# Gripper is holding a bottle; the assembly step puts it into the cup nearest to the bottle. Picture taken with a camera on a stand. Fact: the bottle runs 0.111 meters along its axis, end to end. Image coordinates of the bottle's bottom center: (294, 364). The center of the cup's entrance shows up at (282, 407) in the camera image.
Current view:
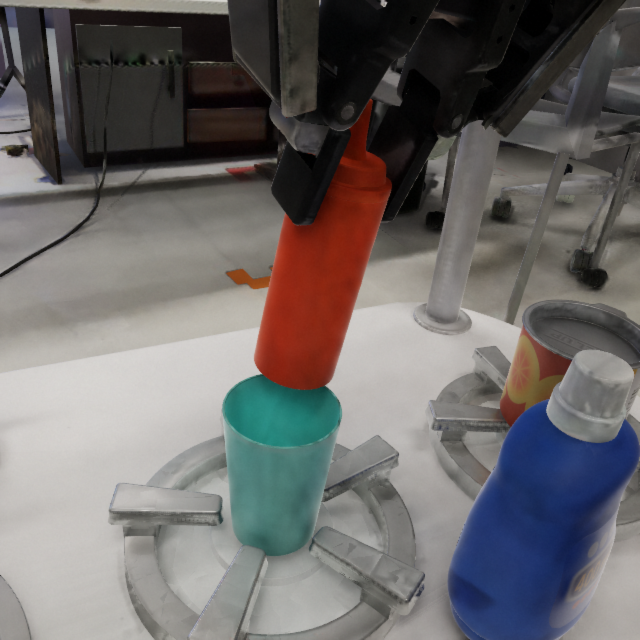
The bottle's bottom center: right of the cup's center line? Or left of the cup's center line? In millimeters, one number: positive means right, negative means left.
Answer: +3.2
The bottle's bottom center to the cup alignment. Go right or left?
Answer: Left
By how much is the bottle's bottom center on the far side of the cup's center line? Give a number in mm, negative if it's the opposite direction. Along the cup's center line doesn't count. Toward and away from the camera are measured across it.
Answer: +21.0
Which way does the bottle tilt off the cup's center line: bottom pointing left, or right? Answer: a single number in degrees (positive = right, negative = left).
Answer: -8.3
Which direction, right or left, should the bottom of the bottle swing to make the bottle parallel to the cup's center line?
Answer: Right
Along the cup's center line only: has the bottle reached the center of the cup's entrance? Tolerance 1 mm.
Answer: No
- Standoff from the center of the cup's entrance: 6.5 mm
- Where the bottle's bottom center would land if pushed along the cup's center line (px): (293, 376)
